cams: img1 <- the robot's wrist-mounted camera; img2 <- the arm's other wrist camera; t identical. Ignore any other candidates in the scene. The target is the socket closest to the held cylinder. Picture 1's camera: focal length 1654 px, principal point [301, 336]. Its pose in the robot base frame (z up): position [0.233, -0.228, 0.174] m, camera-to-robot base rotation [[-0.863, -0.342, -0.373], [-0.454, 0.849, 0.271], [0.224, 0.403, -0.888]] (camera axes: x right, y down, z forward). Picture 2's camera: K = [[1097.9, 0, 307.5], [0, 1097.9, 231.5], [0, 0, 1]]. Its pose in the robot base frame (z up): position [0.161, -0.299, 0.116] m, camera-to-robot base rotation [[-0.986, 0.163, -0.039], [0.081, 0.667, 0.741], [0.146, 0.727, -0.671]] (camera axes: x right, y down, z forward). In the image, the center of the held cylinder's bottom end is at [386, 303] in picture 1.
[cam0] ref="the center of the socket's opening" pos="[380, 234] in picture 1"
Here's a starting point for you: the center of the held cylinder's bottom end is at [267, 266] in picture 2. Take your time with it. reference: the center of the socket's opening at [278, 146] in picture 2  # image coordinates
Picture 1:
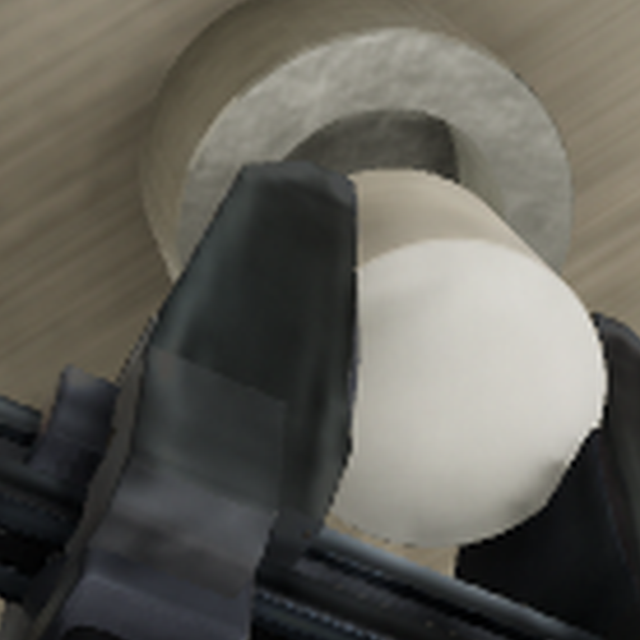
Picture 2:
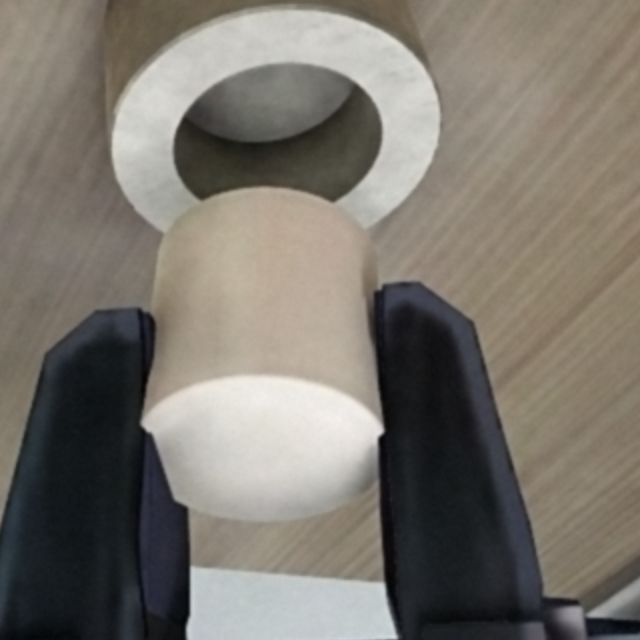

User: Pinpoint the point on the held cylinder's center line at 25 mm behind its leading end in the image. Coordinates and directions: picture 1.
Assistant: [435, 381]
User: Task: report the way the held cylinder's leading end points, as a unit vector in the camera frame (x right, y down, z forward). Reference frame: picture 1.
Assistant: [-0.13, -0.30, 0.94]
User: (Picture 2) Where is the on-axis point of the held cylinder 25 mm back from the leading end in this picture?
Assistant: [262, 421]
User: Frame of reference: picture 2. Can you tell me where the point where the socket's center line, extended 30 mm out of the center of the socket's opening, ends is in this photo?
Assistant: [309, 307]
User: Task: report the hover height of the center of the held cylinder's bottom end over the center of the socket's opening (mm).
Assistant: 20.3 mm
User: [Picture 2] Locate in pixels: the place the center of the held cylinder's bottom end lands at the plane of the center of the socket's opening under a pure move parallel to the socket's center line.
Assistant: [250, 162]
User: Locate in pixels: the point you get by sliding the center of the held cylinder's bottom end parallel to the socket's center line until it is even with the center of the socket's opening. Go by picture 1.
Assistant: [339, 236]
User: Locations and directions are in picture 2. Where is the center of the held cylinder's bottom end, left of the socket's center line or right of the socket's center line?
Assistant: Left
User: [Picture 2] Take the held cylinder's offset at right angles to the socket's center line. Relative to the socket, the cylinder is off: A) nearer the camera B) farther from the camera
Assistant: B
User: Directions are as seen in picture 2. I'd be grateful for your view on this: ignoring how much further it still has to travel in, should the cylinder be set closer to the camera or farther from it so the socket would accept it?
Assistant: closer
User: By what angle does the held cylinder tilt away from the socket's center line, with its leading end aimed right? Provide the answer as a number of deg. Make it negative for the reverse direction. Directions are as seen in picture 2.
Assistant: 8
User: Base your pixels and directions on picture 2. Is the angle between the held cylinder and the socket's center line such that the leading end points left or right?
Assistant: Right
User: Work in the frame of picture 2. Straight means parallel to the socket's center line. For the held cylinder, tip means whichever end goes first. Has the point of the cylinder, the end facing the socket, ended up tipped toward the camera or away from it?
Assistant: Away from it
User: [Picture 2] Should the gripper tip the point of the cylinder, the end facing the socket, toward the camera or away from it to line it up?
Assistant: Toward the camera
